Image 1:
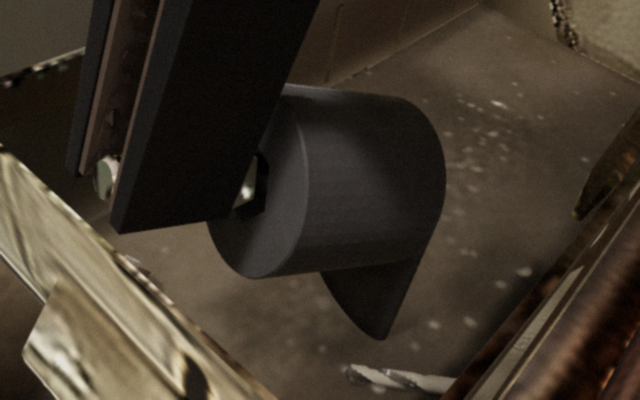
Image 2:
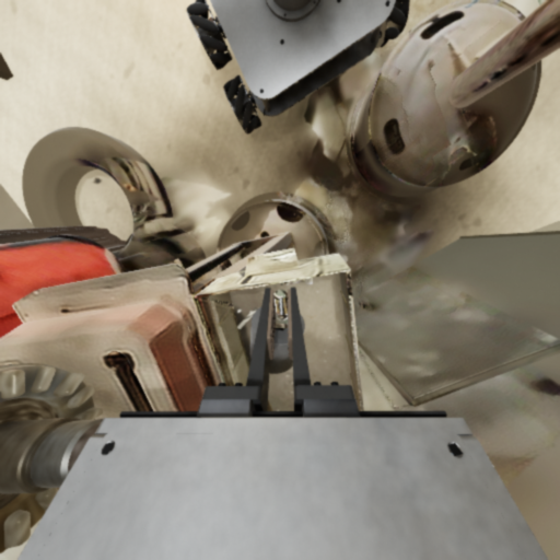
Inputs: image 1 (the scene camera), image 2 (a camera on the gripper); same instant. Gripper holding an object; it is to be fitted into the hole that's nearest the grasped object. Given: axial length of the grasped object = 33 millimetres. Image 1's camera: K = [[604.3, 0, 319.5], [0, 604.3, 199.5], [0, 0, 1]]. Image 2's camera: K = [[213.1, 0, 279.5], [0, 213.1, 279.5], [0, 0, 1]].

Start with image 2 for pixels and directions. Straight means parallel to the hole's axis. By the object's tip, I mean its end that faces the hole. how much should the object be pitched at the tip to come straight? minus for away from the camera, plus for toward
+3°
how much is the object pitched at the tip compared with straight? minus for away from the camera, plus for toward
-3°
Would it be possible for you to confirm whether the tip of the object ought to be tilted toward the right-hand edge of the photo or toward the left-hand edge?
It ought to be tilted toward the left-hand edge.
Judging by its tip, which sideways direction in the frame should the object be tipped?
Left
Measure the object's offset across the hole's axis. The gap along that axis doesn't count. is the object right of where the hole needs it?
yes
